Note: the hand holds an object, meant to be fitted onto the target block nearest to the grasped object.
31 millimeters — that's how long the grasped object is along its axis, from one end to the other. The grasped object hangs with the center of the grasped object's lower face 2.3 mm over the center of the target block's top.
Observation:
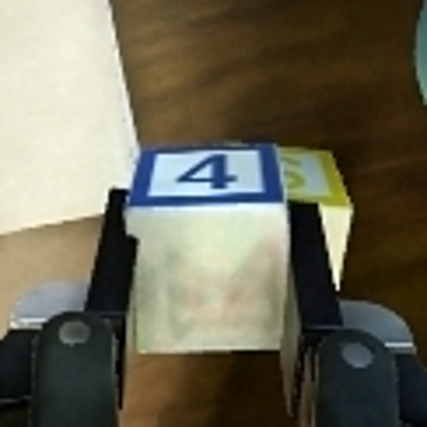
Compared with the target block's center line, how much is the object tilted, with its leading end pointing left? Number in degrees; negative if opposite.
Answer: -1
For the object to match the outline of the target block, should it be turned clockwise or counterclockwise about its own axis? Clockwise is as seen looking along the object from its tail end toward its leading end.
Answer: Clockwise
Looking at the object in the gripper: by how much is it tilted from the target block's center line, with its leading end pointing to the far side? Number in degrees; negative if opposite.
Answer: +5
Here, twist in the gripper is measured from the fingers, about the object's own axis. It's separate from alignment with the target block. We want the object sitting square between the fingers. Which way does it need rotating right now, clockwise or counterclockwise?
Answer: It needs rotating clockwise, by 8°.
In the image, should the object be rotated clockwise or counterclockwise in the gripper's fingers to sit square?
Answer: clockwise
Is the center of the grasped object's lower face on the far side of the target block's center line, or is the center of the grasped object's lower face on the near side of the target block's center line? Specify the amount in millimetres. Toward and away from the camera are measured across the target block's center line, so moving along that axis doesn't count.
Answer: Near side, 16.2 mm
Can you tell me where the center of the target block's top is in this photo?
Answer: (279, 260)
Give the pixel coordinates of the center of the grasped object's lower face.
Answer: (212, 208)
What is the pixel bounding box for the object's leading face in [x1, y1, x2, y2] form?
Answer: [139, 140, 283, 274]
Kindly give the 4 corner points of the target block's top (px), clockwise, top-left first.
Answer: (221, 195), (354, 208), (334, 321), (207, 310)
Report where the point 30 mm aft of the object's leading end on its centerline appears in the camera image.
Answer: (212, 278)
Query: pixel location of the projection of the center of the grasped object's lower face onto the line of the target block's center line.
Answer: (280, 266)
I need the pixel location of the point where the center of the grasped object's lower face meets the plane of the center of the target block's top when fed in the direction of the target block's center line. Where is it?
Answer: (211, 203)
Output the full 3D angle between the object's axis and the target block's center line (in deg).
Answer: 5°
